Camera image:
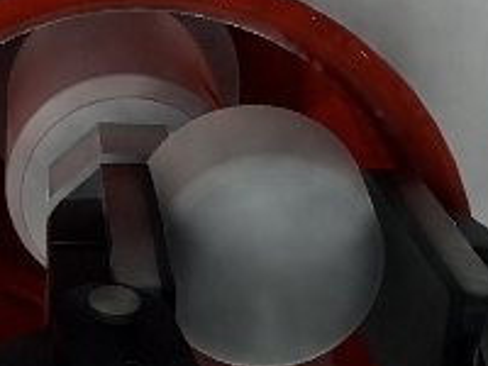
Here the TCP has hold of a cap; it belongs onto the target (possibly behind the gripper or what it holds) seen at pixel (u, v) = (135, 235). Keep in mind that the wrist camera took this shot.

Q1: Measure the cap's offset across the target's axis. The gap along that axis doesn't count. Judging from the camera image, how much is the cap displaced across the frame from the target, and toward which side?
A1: 15.9 mm toward the right

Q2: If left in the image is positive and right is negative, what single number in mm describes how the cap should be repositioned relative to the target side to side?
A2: +15.9 mm

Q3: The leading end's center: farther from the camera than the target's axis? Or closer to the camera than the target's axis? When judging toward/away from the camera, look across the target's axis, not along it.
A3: Closer

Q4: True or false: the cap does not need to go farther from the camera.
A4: False

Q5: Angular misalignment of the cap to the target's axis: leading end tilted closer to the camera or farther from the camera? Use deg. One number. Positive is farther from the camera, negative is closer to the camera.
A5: -1

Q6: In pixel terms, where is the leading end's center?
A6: [248, 215]

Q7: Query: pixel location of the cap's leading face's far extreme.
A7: [274, 317]

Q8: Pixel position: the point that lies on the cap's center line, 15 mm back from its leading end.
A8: [268, 268]

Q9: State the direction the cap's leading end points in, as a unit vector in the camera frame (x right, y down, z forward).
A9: [0.02, -0.28, 0.96]

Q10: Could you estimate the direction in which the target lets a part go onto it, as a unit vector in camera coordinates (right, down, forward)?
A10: [0.02, -0.26, 0.96]

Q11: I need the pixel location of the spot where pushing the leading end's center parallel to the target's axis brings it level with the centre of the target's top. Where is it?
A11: [240, 195]

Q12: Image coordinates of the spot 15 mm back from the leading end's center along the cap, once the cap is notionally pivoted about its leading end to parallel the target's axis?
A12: [268, 266]
